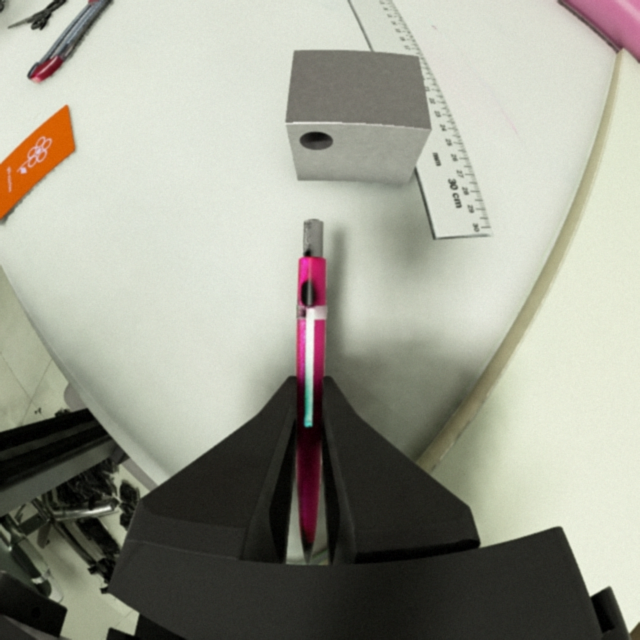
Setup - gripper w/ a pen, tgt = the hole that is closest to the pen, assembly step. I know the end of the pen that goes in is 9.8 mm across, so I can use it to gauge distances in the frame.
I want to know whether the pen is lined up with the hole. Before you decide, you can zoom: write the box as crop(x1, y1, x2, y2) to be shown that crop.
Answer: crop(190, 90, 470, 370)
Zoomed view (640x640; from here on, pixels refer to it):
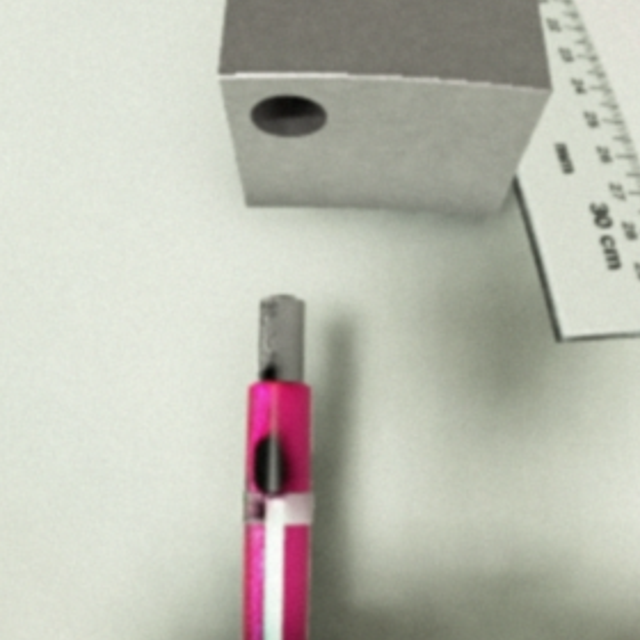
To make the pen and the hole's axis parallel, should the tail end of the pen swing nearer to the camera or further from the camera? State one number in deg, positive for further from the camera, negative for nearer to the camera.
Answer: -8
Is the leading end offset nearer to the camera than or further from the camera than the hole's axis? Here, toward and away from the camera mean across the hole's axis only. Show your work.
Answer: Leading end at x=282, y=298, hole at x=288, y=117
Gap along the axis ≈ 34.7 mm
Pushed straight in, it lands at x=290, y=109
Its miss has a component of 7.5 px nearer to the camera
Scale that way ≈ 3.33 px/mm
Offset = 7.5 / 3.33 = 2.3 mm
=> nearer
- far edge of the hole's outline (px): x=287, y=137
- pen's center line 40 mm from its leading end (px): x=276, y=567
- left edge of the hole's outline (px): x=249, y=115
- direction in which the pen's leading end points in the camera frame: [0.02, -1.00, -0.07]
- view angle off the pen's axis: 77°
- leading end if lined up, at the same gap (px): x=280, y=303
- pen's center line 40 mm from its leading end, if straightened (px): x=272, y=570
